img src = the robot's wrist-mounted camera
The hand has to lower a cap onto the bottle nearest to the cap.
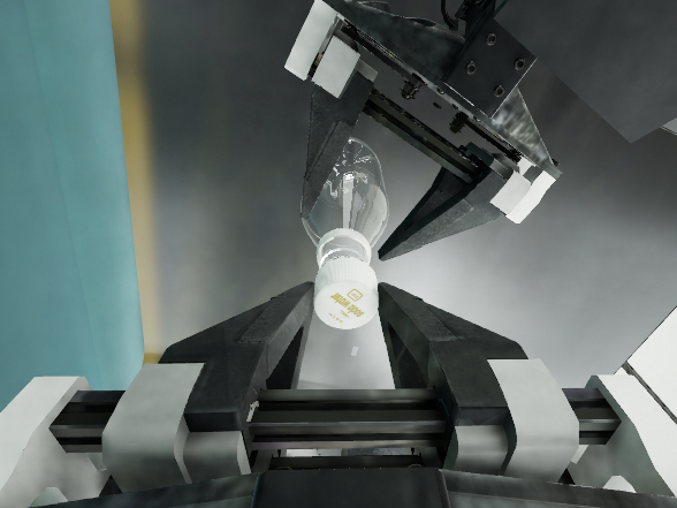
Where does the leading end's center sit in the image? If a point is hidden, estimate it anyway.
(346, 282)

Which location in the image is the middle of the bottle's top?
(343, 274)

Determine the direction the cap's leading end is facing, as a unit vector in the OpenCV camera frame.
[-0.05, -0.55, 0.83]

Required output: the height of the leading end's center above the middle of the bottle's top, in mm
14 mm

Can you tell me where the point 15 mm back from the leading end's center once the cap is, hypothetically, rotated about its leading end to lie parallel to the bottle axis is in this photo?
(345, 300)

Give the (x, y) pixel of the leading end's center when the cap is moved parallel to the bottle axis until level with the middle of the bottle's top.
(346, 267)

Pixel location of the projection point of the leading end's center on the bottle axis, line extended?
(342, 289)

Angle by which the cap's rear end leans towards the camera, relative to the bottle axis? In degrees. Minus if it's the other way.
-1

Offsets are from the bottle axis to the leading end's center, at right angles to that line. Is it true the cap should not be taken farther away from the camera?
No

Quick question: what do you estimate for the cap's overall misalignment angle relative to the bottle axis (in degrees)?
2°
